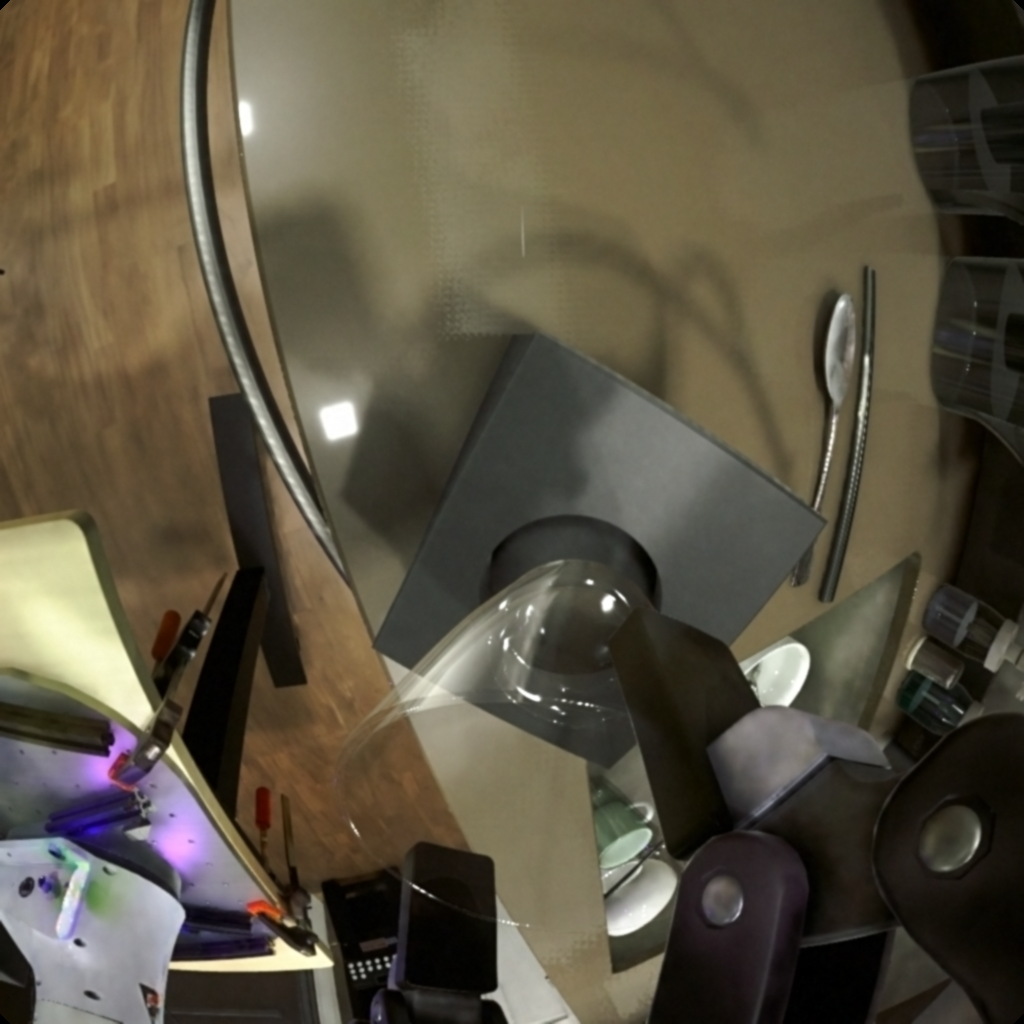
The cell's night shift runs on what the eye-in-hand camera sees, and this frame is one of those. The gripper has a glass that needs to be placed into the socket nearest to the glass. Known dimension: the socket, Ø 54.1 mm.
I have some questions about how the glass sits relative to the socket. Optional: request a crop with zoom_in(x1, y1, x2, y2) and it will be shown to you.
zoom_in(340, 430, 850, 940)
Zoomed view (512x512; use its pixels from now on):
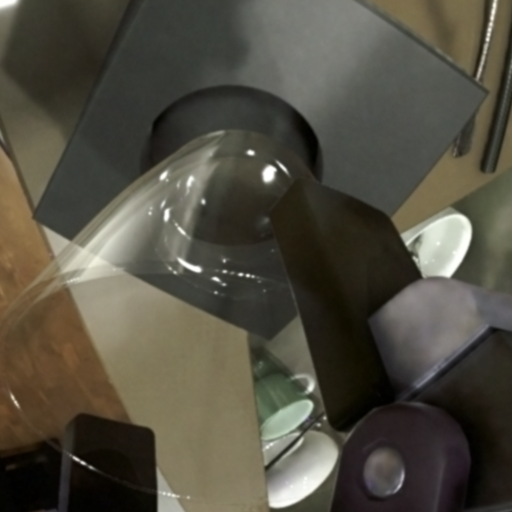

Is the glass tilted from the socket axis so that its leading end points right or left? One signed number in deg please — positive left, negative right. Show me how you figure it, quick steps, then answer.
Leading end at (235, 197)
50 mm back along its center line: (216, 322)
If it were straight, that would be at (220, 321)
The difference has a component of 3.9 px left
At about 4.76 px/mm, that's 3.9 / 4.76 = 0.8 mm
Its tail end leans asin(0.8 / 50) = 1° that way, so its leading end points right
=> -1

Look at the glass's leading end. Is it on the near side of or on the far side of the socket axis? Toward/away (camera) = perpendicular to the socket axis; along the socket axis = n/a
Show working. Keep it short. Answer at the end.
Leading end at (235, 197), socket at (230, 172)
Gap along the axis ≈ 2.5 mm
Pushed straight in, it lands at (236, 192)
Its miss has a component of 19.4 px to the far side
Scale that way ≈ 2.91 px/mm
Offset = 19.4 / 2.91 = 6.7 mm
=> Far side
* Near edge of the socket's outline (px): (239, 85)
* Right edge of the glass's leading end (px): (312, 205)
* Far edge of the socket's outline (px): (221, 245)
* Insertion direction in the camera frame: [0.17, -0.33, 0.93]
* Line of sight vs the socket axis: 30°
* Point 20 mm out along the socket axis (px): (225, 210)
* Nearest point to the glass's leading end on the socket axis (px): (230, 177)
